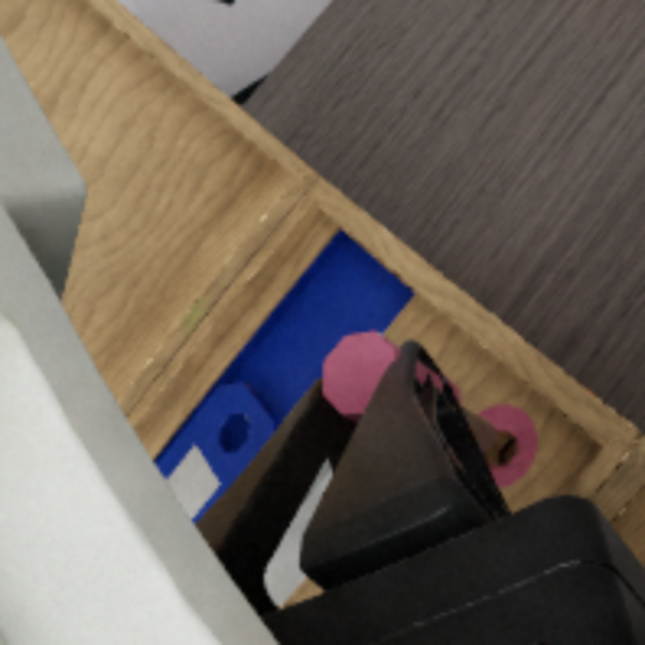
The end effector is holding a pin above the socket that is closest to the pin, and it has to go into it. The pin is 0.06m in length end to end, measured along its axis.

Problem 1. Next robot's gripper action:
Tilt the pin's rear end 6 degrees away from the camera, pivoting on its leading end. Move the pin 3 mm away from the camera. Then push it straight in.
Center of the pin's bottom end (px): (486, 439)
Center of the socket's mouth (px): (497, 446)
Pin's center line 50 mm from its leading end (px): (385, 386)
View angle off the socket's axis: 30 degrees
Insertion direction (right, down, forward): [0.48, 0.46, 0.75]
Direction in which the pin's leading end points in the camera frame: [0.40, 0.40, 0.82]
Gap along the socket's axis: 11 mm
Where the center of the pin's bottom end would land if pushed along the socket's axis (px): (506, 450)
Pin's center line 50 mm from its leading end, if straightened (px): (368, 369)
